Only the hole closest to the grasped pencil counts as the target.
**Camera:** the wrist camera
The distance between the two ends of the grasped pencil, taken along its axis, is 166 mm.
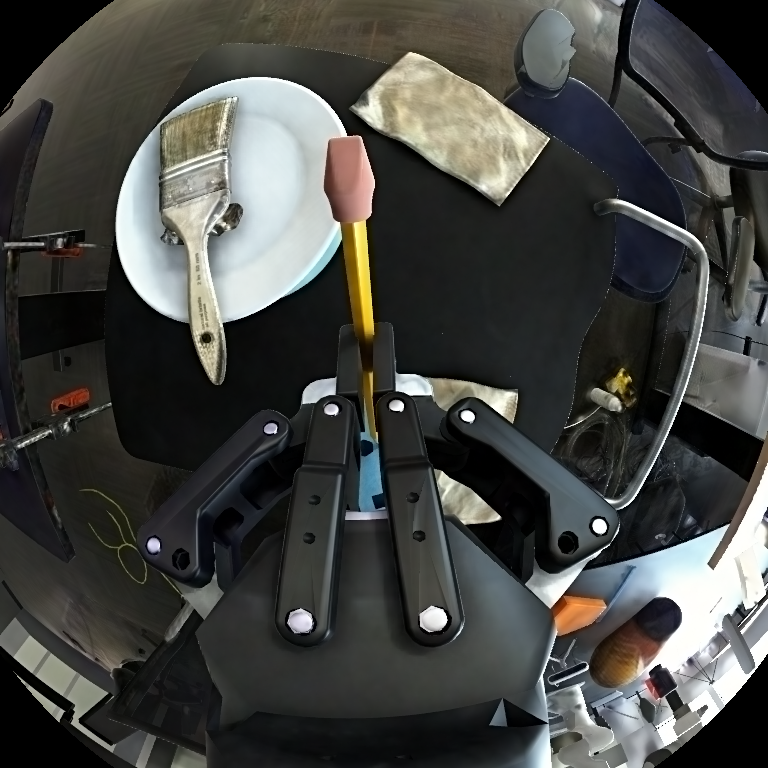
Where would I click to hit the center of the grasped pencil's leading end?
(377,443)
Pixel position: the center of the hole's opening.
(364,447)
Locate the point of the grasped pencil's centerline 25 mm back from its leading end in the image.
(375,424)
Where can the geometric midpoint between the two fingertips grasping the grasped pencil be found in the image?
(366,343)
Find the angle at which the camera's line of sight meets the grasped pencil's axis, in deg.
25
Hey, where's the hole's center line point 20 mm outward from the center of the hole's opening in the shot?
(360,430)
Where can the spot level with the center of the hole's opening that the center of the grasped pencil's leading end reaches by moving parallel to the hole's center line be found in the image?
(377,443)
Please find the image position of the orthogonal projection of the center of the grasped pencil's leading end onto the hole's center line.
(364,447)
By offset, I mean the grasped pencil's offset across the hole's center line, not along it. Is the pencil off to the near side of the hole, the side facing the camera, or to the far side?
far
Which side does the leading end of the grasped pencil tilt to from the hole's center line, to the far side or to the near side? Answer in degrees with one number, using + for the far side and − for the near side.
6
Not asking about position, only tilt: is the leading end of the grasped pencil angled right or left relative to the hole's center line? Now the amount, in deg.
0 deg
